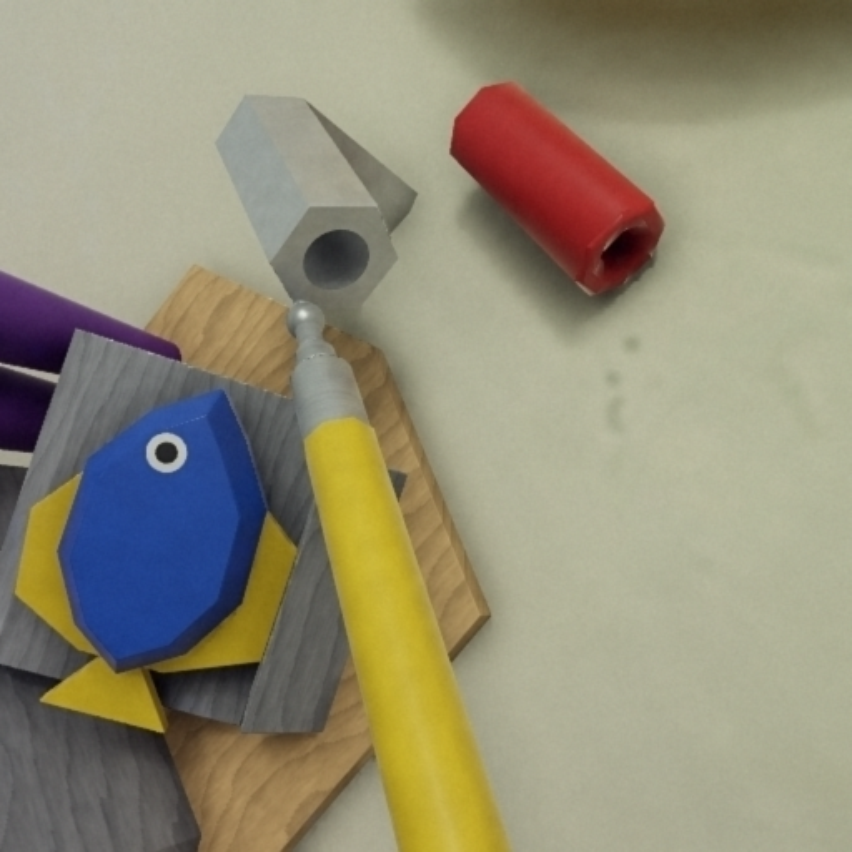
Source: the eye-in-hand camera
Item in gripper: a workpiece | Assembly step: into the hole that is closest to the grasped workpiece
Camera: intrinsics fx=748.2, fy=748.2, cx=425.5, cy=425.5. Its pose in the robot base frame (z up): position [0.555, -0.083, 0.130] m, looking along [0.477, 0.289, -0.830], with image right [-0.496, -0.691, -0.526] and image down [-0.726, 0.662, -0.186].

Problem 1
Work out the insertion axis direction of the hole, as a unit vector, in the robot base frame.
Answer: [0.98, 0.00, -0.21]
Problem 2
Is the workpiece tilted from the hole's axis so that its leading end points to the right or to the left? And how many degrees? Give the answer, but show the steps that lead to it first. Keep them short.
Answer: Leading end at (300, 303)
50 mm back along its center line: (375, 570)
If it were straight, that would be at (418, 553)
The difference has a component of 45.9 px to the left
At about 8.9 px/mm, that's 45.9 / 8.9 = 5.2 mm
Its rear end leans asin(5.2 / 50) = 6° that way, so its leading end points to the right
=> 6° right
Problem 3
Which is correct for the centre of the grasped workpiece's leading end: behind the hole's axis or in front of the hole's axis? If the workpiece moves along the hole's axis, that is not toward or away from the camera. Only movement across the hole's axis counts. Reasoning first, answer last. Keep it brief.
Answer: Leading end at (300, 303), hole at (336, 260)
Gap along the axis ≈ 0.3 mm
Pushed straight in, it lands at (299, 302)
Its miss has a component of 20.9 px away from the viewer
Scale that way ≈ 5.33 px/mm
Offset = 20.9 / 5.33 = 3.9 mm
=> Behind
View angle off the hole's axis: 36°
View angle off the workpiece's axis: 38°
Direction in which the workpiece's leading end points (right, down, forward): [-0.28, -0.71, 0.65]
